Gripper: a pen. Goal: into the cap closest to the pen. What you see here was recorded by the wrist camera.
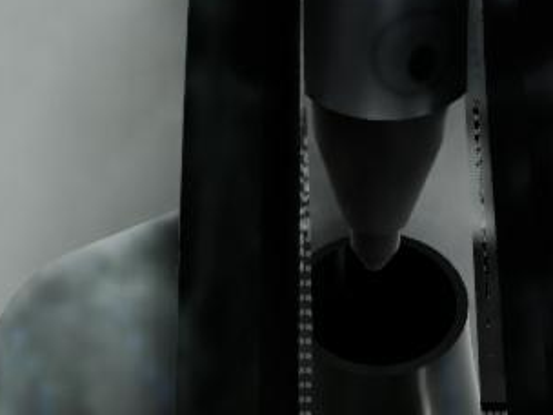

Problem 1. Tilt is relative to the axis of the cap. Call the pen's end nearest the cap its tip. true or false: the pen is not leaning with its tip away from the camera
false
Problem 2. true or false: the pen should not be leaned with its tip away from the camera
true
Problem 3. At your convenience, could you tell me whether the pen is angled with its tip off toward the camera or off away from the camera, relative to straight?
Away
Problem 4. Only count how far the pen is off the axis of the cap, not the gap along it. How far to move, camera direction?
2.5 mm away from the camera.
